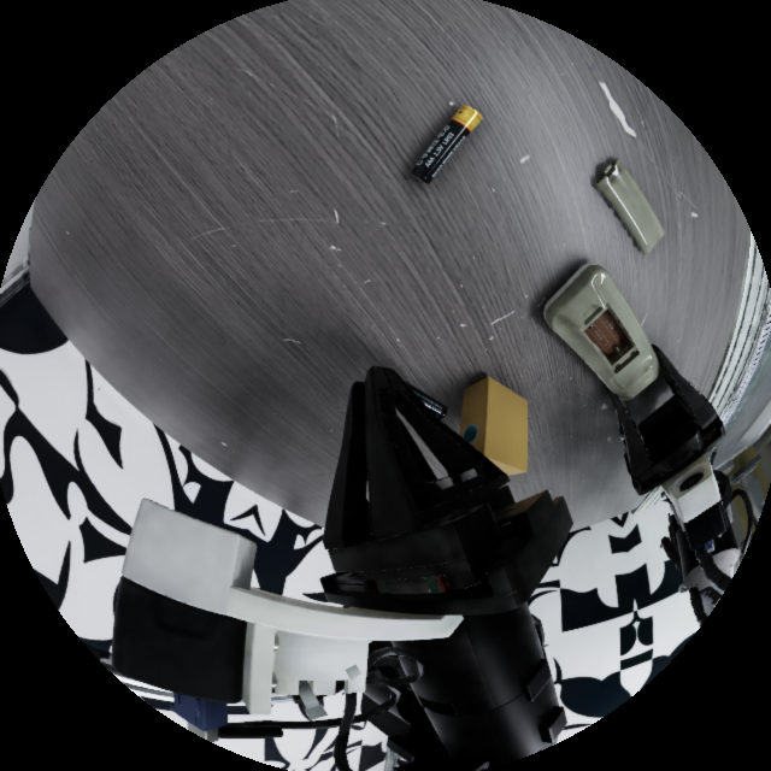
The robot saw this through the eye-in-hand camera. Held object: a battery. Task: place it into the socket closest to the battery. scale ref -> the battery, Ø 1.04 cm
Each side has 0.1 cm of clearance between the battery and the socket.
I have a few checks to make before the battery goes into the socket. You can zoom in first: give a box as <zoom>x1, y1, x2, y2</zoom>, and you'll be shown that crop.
<zoom>400, 360, 530, 490</zoom>
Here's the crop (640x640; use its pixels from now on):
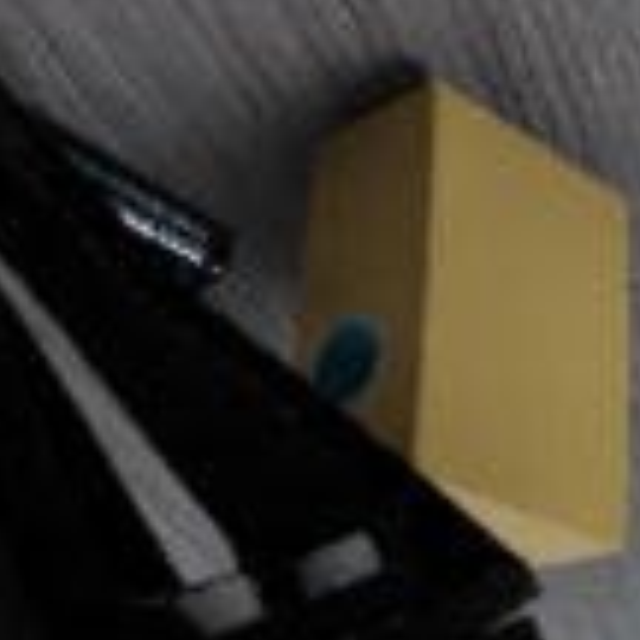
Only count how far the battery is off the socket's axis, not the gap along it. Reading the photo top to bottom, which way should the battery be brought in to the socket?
Toward the bottom
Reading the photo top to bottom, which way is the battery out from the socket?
Toward the top
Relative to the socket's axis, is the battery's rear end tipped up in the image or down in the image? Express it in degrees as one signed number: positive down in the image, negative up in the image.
-4
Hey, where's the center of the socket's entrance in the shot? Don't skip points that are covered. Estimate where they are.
(345, 363)
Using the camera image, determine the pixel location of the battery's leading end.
(208, 258)
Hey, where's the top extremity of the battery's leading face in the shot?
(227, 220)
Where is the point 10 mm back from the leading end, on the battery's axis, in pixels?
(149, 224)
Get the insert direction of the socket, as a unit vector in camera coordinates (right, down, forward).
[0.86, 0.40, 0.31]
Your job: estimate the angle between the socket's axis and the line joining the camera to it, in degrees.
52
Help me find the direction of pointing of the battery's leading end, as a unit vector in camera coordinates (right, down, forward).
[0.80, 0.45, 0.40]
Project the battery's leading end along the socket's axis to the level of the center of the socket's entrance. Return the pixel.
(364, 330)
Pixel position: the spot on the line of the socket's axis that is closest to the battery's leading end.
(188, 294)
